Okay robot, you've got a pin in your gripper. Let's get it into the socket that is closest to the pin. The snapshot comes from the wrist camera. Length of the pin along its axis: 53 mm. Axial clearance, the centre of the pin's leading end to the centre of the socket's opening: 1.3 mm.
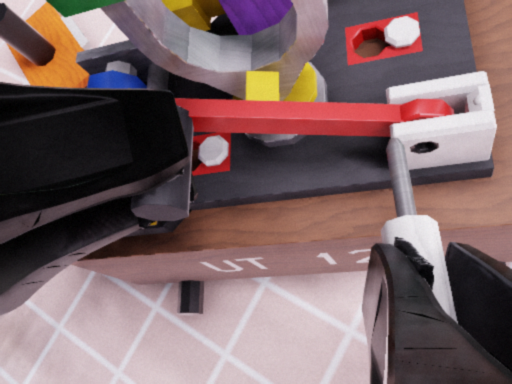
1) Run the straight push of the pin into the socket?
No. Swing the pin's rear end 3.2° left and 6.3° to the far side, pivoting on its leading end. Move the pin 8.0 mm right and 11.1 mm to the far side. Then push it straight in.
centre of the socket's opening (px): (424, 147)
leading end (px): (393, 139)
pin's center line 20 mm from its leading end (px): (404, 203)
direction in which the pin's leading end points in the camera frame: [-0.01, -0.89, 0.46]
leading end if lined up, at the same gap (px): (424, 151)
